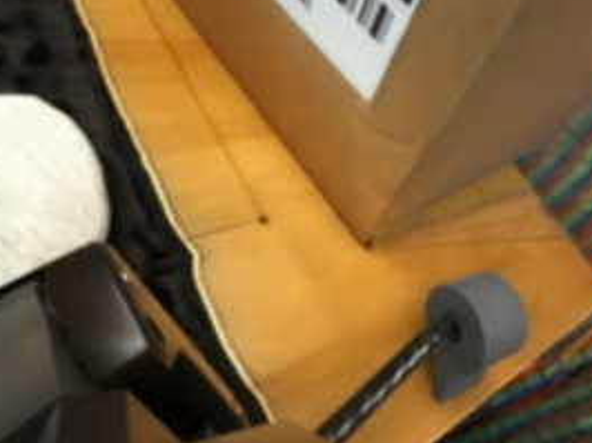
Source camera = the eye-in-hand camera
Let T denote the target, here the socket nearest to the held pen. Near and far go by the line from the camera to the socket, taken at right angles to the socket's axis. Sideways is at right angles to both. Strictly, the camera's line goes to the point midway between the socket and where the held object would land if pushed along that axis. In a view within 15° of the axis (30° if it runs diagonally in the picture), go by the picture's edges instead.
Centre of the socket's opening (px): [452, 330]
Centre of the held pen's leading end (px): [451, 315]
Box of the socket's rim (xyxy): [442, 316, 461, 344]
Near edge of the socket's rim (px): [460, 327]
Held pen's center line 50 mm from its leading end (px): [380, 386]
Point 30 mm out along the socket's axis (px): [400, 351]
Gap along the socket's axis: 0.2 cm
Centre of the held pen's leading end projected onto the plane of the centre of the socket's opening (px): [454, 314]
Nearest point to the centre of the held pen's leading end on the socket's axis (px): [449, 331]
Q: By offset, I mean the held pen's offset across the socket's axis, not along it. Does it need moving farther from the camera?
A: Yes.
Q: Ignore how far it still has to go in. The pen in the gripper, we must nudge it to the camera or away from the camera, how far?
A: Away from the camera, 6 mm.
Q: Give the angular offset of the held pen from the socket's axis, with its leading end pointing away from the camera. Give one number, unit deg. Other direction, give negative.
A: +5
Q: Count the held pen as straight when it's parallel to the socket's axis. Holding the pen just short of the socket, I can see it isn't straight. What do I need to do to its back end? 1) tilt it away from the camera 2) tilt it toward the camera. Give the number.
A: 1
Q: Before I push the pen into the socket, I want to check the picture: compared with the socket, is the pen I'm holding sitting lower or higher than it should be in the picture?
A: higher
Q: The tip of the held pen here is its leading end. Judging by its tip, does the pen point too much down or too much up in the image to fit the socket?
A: up
